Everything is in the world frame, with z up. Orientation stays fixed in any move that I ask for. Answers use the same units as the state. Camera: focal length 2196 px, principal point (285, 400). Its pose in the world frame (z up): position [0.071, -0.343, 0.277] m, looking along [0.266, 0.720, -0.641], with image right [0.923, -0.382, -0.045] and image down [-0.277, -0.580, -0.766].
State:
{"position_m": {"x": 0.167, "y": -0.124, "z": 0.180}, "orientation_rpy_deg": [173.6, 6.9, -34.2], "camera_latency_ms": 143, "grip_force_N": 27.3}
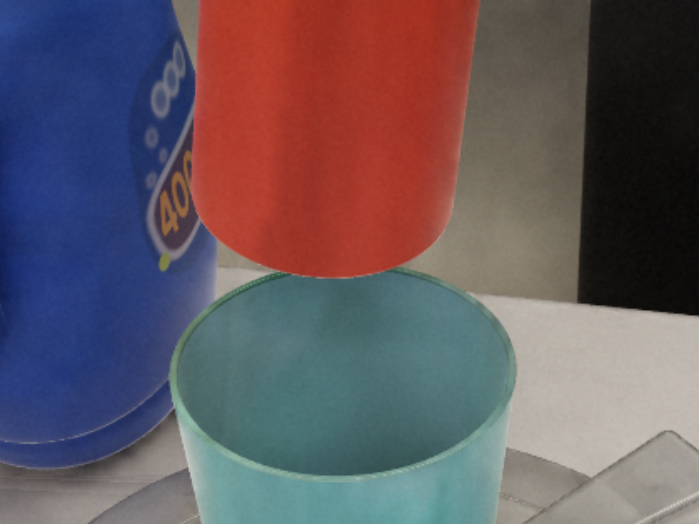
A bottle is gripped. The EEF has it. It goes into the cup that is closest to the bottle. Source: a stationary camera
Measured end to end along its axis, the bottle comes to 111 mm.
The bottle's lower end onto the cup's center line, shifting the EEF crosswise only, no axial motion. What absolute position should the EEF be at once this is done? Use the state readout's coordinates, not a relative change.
{"x": 0.169, "y": -0.124, "z": 0.180}
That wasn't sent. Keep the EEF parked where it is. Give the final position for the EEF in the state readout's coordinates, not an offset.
{"x": 0.167, "y": -0.124, "z": 0.180}
